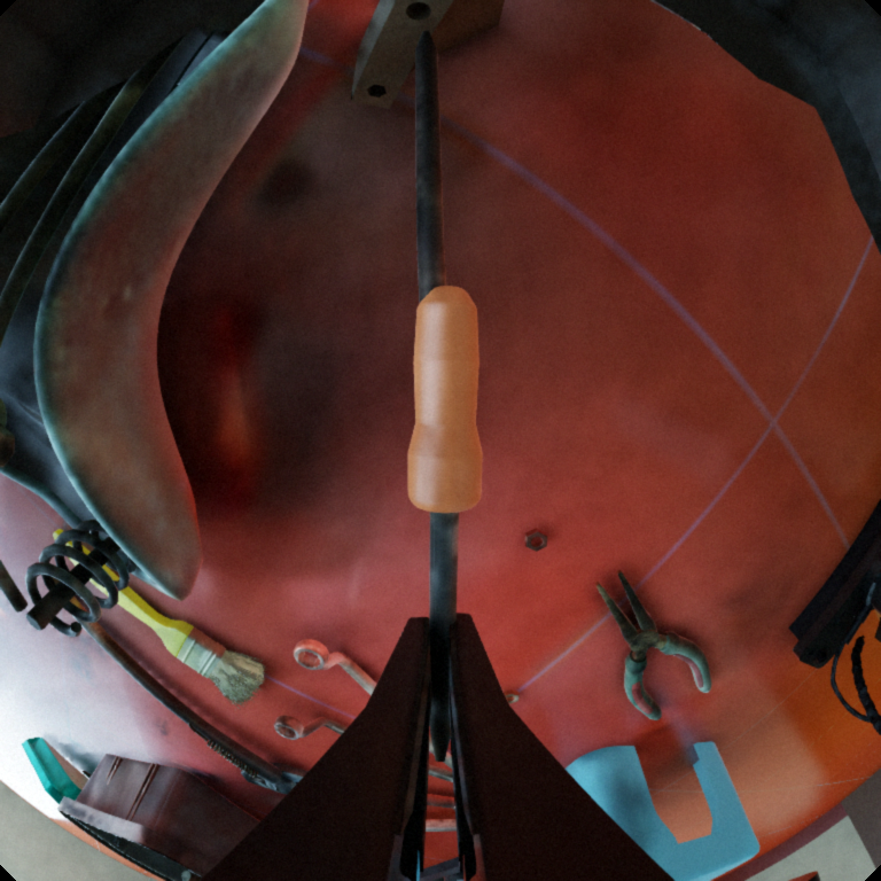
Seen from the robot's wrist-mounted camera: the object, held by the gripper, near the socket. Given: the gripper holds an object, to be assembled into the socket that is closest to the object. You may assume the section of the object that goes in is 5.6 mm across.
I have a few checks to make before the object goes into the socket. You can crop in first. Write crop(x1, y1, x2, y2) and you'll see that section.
crop(350, 0, 520, 170)
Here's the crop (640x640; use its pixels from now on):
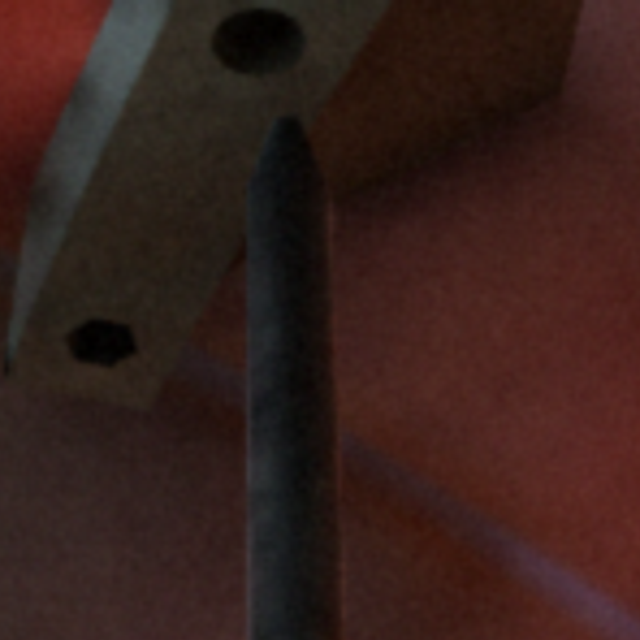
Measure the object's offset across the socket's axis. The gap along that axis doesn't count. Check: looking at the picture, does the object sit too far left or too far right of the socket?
Too far right
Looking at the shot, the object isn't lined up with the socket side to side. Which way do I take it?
Left
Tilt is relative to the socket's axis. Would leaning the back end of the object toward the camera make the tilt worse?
No
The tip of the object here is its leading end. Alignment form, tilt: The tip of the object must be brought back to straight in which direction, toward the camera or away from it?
The tip must be brought back 8° away from the camera.
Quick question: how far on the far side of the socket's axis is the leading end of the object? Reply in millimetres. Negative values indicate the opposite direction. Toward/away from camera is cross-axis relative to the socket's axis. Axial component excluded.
5.7
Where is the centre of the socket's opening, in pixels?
x=258, y=42
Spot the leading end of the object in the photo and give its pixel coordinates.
x=287, y=124
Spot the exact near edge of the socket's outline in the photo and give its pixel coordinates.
x=259, y=8
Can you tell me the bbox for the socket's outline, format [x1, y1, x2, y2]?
[211, 8, 305, 75]
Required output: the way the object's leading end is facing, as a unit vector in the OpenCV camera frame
[-0.01, -0.99, -0.11]
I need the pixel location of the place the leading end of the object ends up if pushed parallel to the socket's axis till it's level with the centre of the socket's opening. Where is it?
x=287, y=103
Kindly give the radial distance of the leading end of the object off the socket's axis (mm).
6.1 mm
